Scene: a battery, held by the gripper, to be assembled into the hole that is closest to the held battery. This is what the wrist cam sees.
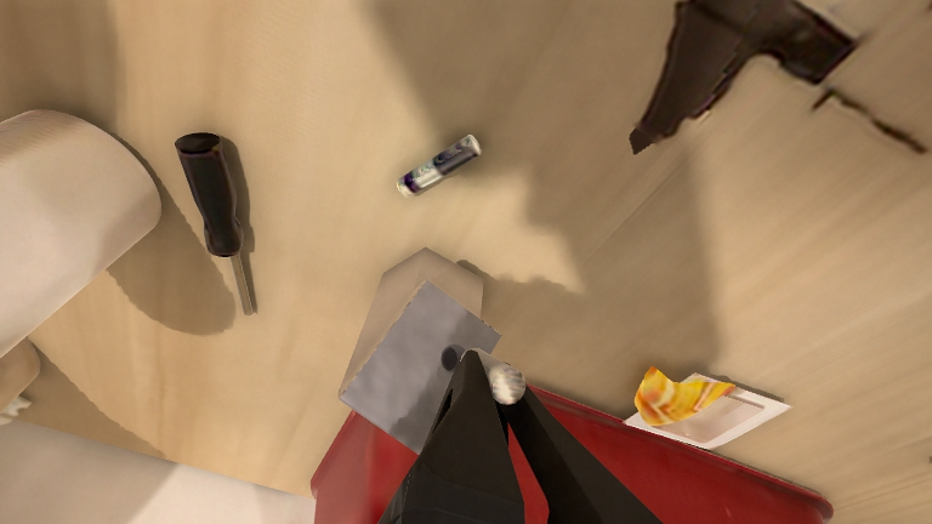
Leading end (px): (472, 360)
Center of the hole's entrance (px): (454, 358)
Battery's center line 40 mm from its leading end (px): (504, 383)
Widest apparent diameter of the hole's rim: 29 px
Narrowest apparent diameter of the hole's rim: 27 px
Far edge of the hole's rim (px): (468, 358)
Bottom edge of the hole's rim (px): (454, 373)
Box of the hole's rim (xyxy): [441, 344, 467, 372]
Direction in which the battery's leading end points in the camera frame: [-0.21, 0.07, 0.98]
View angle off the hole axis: 15°
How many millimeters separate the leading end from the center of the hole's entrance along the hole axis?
Hard to tell when looking along the axis: probably 0 to 18 mm. A side view would settle it.
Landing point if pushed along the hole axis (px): (462, 360)
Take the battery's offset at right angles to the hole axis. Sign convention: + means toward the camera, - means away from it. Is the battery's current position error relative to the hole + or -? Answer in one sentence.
The error is -.
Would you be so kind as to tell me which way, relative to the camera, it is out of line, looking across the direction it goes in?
Away from the camera
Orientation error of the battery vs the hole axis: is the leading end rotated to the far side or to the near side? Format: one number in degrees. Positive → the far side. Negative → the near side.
4
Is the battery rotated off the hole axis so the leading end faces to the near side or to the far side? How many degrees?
Far side, 4°
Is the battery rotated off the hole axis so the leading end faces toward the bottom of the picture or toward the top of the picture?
Up
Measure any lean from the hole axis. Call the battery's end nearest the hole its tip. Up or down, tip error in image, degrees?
Up 9°
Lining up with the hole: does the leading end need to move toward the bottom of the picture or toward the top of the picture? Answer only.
Up
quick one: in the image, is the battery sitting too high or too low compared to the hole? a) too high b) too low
b
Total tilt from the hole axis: 10°
